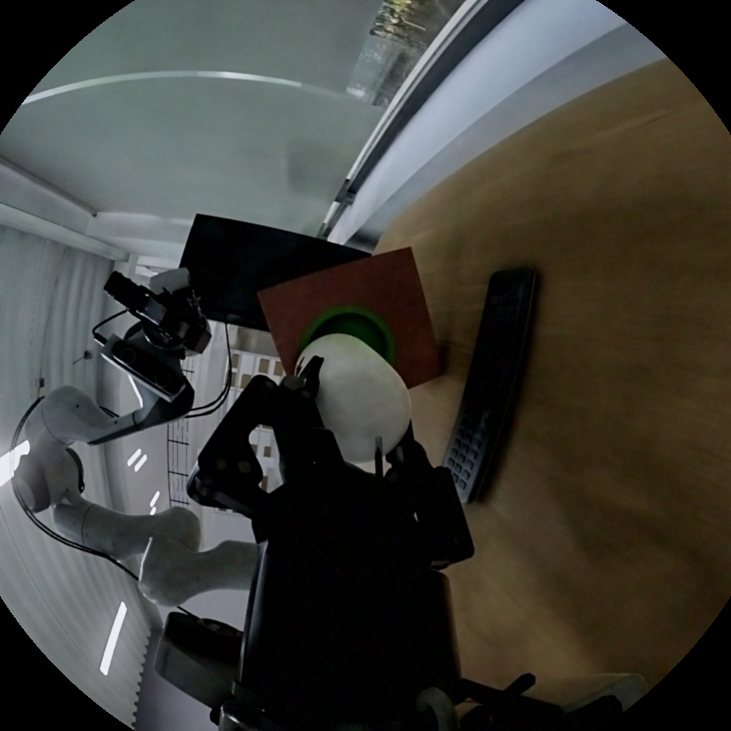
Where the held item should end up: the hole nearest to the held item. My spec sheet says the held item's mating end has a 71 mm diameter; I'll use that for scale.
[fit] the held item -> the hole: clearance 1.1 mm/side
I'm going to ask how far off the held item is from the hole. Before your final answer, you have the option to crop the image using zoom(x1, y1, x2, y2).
zoom(200, 260, 420, 480)
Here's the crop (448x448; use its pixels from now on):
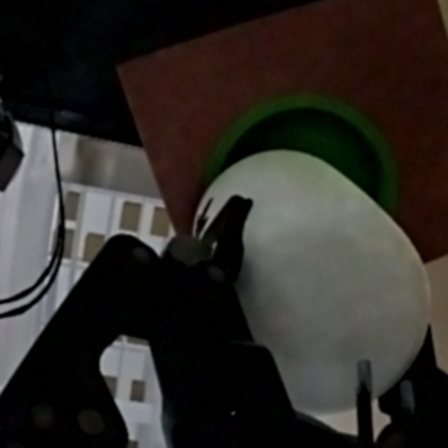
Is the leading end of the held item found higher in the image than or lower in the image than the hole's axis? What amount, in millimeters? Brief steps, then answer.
Leading end at (279, 234), hole at (304, 195)
Gap along the axis ≈ 4.0 mm
Pushed straight in, it lands at (277, 232)
Its miss has a component of 35.3 px toward the bottom of the picture
Scale that way ≈ 2.32 px/mm
Offset = 35.3 / 2.32 = 15.2 mm
=> 15.2 mm lower
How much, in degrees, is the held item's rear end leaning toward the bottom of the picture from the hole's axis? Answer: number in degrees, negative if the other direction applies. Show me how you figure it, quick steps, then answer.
Leading end at (279, 234)
50 mm back along its center line: (300, 276)
If it were straight, that would be at (305, 269)
The difference has a component of 5.8 px toward the bottom of the picture
At about 2.81 px/mm, that's 5.8 / 2.81 = 2.1 mm
Its rear end leans asin(2.1 / 50) = 2° that way, so its leading end points toward the top of the picture
=> +2
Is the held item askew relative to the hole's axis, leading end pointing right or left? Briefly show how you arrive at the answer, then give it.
Leading end at (279, 234)
50 mm back along its center line: (300, 276)
If it were straight, that would be at (305, 269)
The difference has a component of 5.2 px left
At about 2.9 px/mm, that's 5.2 / 2.9 = 1.8 mm
Its rear end leans asin(1.8 / 50) = 2° that way, so its leading end points right
=> Right
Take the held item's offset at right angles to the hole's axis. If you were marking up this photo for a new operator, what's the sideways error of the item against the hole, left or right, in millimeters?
Left, 11.6 mm
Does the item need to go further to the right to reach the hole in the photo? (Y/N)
Y
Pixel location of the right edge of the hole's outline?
(386, 191)
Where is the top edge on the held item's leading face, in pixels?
(278, 149)
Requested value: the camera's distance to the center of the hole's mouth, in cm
25.5 cm
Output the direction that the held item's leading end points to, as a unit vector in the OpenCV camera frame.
[-0.23, -0.25, 0.94]
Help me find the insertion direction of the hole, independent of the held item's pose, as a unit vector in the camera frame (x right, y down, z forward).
[-0.27, -0.21, 0.94]
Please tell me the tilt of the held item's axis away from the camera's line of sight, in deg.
18
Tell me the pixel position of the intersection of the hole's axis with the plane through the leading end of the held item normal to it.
(306, 196)
